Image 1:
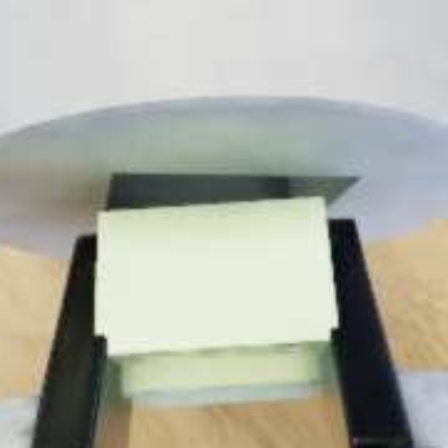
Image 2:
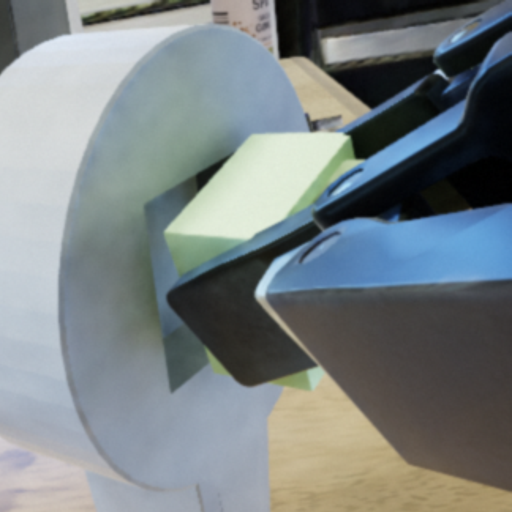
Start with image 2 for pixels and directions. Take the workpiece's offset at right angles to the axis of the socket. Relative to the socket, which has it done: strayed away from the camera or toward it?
toward
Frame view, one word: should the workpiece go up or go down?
down
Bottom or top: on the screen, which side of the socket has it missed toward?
top
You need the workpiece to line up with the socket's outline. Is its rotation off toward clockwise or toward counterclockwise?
It's off toward counterclockwise.
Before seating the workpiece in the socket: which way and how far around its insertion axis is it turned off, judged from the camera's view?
counterclockwise 14°
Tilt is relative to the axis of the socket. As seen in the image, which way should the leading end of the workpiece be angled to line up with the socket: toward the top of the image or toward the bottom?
top
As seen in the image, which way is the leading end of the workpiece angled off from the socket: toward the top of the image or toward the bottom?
bottom
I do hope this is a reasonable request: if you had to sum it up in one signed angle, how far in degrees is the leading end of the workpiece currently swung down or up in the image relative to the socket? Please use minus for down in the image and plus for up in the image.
-2°
